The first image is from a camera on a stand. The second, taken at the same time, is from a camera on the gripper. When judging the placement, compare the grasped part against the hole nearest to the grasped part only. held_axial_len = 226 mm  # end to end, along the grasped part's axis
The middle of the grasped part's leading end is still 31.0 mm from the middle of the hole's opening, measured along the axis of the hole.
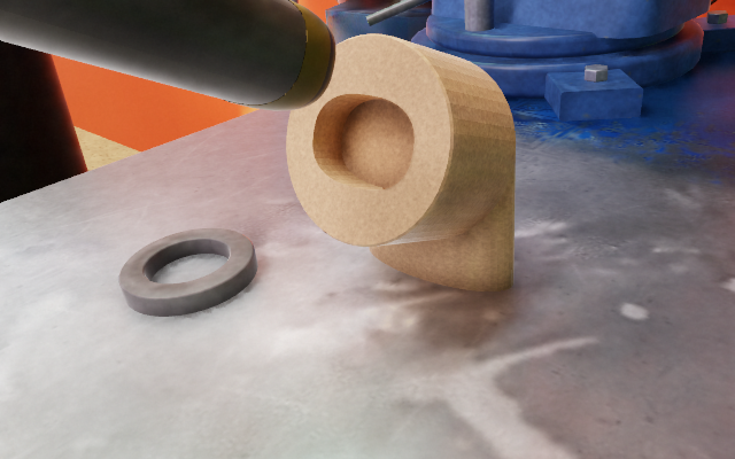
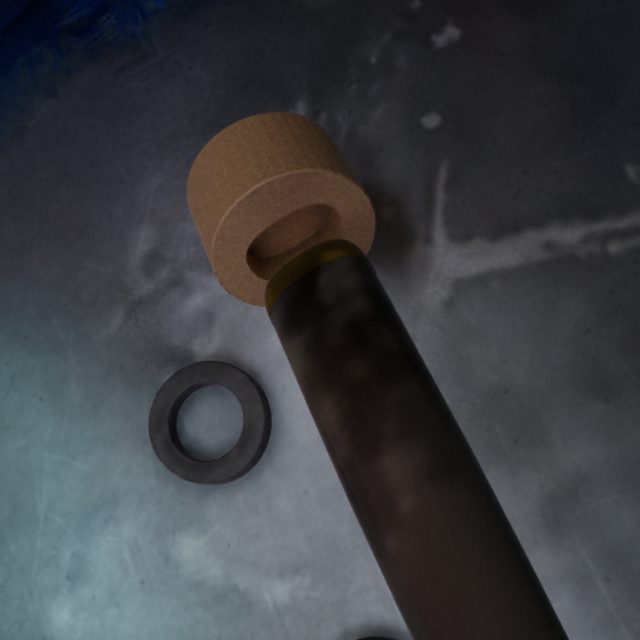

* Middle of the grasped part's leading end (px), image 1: (287, 62)
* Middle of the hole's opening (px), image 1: (360, 141)
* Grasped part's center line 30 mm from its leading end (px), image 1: (165, 19)
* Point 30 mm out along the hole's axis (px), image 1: (272, 133)
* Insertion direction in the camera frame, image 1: [0.61, -0.05, 0.79]
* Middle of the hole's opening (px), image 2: (295, 243)
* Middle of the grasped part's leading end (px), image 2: (312, 274)
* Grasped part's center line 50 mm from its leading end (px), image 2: (373, 397)
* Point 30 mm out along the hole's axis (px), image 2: (327, 307)
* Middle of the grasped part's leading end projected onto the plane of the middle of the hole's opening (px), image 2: (279, 208)
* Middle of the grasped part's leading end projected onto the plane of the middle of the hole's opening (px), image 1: (377, 82)

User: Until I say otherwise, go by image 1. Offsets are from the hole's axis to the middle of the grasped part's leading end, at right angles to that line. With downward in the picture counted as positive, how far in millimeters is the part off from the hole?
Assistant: -14.8 mm

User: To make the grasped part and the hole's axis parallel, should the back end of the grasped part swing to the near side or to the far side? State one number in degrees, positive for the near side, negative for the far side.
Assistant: -1

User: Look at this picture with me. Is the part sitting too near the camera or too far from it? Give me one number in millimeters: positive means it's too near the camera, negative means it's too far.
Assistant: +2.6 mm

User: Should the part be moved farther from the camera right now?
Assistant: Yes

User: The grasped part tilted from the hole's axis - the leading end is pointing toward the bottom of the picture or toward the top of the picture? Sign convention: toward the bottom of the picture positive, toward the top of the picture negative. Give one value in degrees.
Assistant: 5

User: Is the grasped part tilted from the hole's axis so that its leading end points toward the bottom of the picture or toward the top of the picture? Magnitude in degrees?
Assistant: Down, 5°
